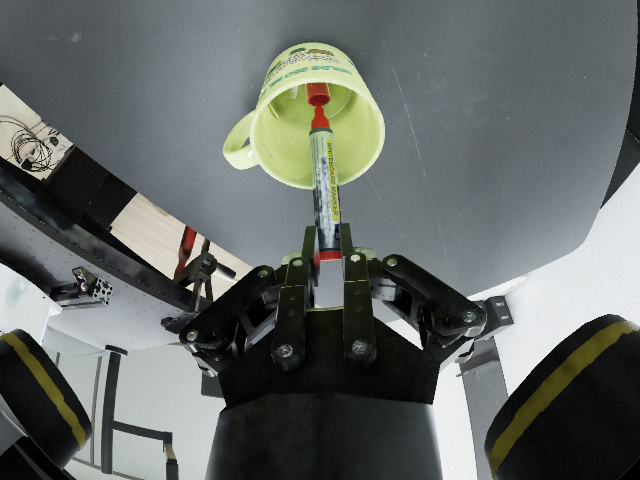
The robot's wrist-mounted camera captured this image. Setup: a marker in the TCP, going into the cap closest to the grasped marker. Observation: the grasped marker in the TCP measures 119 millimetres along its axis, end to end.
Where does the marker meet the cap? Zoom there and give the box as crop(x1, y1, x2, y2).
crop(260, 60, 360, 160)
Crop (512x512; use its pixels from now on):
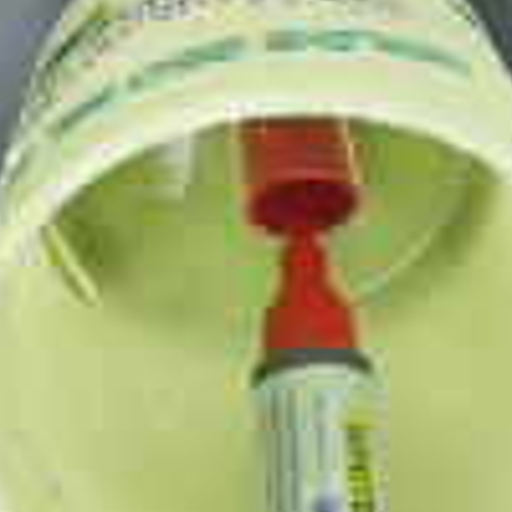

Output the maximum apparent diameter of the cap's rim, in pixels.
101

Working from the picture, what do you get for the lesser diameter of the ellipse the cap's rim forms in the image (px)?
54

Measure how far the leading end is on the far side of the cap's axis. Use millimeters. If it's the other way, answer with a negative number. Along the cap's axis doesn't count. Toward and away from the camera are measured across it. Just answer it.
+1.5

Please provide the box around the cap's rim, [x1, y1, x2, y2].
[251, 177, 351, 233]

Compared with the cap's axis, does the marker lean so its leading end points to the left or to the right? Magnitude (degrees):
3° right

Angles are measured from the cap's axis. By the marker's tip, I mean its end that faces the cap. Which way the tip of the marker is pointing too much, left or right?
It points too much to the right.

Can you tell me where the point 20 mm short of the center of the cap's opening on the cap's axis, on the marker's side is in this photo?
[319, 316]

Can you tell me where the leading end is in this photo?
[299, 220]

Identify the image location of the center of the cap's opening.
[301, 206]

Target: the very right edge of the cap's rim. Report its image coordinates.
[352, 198]

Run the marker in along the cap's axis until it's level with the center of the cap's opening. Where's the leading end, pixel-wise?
[297, 212]
